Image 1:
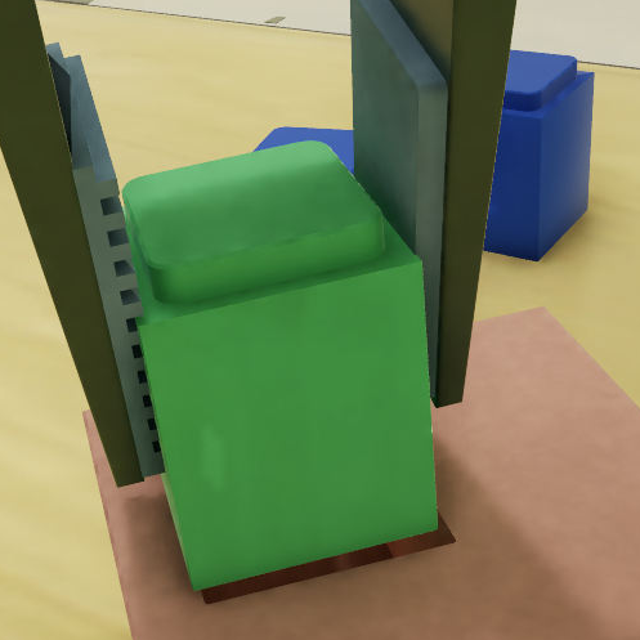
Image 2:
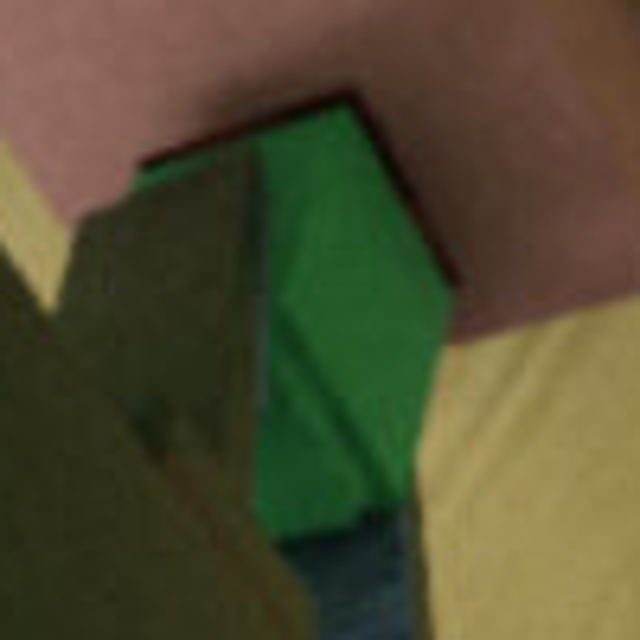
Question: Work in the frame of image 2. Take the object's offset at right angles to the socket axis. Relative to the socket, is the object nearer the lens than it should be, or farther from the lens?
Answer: Farther
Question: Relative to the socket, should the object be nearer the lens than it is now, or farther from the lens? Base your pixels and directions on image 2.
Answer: Nearer
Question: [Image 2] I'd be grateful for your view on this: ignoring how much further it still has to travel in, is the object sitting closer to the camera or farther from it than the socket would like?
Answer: farther
